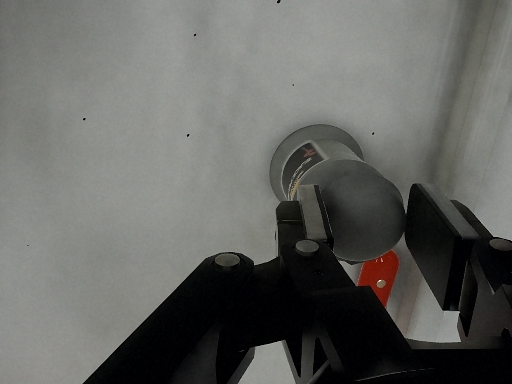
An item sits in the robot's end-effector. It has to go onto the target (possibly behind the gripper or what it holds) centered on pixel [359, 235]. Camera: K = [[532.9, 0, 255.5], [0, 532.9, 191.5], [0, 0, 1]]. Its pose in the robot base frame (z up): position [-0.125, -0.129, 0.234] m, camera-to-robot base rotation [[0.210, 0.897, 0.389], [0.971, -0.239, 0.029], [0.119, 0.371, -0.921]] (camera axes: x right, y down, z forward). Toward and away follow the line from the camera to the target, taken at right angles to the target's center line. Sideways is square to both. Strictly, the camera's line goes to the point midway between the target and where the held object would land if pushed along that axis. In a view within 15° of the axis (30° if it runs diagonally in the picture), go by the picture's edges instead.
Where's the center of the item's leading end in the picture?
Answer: (357, 212)
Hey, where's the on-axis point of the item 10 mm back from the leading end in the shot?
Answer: (363, 230)
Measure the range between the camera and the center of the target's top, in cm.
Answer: 19.0 cm
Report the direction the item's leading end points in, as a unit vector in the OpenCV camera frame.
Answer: [-0.02, -0.54, 0.84]
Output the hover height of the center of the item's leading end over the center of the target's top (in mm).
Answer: 7.3 mm
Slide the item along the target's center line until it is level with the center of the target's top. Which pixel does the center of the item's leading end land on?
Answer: (351, 203)
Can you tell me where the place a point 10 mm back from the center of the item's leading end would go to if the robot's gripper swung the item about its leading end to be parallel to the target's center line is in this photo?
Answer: (367, 225)
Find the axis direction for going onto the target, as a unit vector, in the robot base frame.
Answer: [0.00, 0.00, -1.00]
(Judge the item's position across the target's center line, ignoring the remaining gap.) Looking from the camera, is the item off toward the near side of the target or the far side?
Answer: Near side
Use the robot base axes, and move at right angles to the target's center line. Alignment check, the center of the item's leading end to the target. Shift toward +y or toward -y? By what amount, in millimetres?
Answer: +y, 1.2 mm
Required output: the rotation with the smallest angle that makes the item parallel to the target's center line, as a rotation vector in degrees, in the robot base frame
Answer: [-8, -9, 0]
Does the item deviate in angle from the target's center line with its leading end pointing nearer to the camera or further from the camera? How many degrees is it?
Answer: nearer, 5 degrees
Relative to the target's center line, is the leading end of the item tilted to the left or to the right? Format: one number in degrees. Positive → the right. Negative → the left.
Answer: 11
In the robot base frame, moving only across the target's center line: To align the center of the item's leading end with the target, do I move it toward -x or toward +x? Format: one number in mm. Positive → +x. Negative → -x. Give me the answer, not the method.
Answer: 12.6
